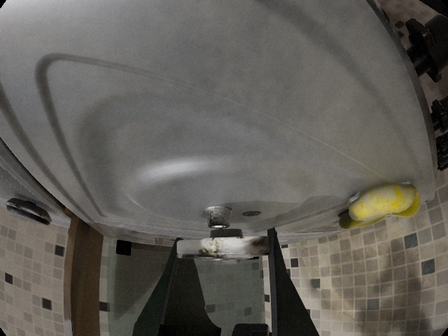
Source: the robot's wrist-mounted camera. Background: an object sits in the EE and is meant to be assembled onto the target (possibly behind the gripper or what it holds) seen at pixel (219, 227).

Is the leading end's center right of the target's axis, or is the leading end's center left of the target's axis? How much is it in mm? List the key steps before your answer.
Leading end at (226, 230), target at (219, 227)
Gap along the axis ≈ 2.3 mm
Pushed straight on, it lands at (226, 227)
Its miss has a component of 6.9 px right
Scale that way ≈ 1.46 px/mm
Offset = 6.9 / 1.46 = 4.7 mm
Answer: 4.7 mm right
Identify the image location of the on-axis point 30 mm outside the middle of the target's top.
(219, 271)
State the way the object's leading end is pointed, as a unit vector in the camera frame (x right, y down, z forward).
[-0.04, -0.89, 0.45]
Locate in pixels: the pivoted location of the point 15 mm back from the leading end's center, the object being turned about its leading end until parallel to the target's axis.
(226, 252)
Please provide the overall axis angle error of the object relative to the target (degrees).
1
